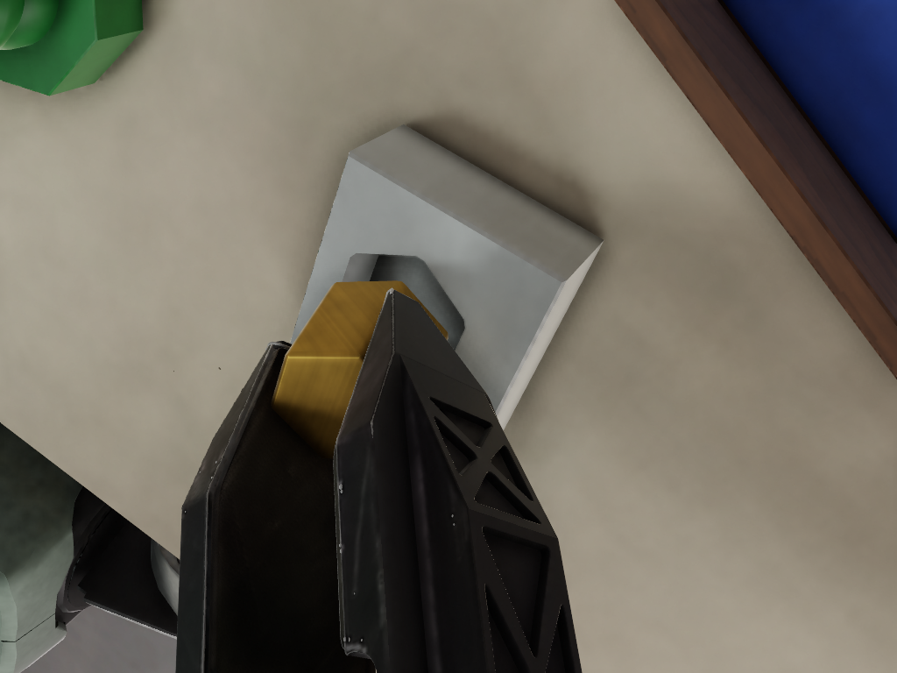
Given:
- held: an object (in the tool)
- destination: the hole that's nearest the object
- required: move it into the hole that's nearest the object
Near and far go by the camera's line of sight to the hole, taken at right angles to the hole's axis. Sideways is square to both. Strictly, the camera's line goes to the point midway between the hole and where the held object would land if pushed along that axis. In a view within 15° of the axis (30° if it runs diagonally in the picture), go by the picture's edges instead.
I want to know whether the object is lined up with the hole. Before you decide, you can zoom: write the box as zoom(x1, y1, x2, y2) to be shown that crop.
zoom(140, 220, 470, 550)
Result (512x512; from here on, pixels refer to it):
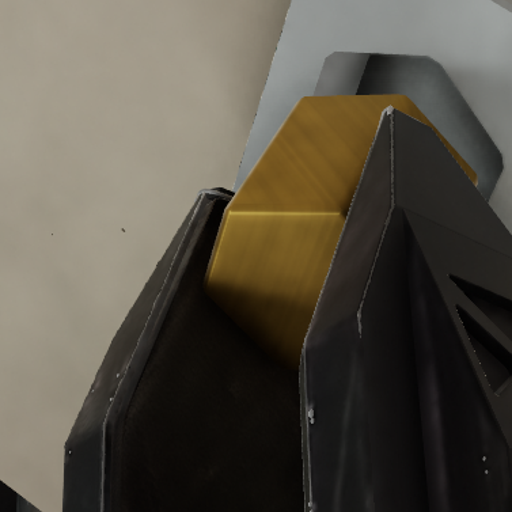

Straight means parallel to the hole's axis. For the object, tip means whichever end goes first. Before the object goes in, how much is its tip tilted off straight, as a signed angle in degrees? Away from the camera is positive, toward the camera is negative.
+2.3°

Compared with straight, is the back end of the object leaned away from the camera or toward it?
Toward the camera

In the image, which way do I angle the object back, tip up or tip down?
Tip down

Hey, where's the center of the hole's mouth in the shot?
(397, 152)

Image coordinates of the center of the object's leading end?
(376, 173)

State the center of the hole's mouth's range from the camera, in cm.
15.5 cm

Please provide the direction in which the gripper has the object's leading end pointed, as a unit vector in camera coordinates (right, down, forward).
[0.26, -0.57, 0.78]

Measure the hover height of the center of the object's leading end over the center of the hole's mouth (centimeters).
0.5

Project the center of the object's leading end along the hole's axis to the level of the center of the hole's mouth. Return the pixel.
(398, 154)

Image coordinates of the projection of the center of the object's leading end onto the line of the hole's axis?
(374, 171)
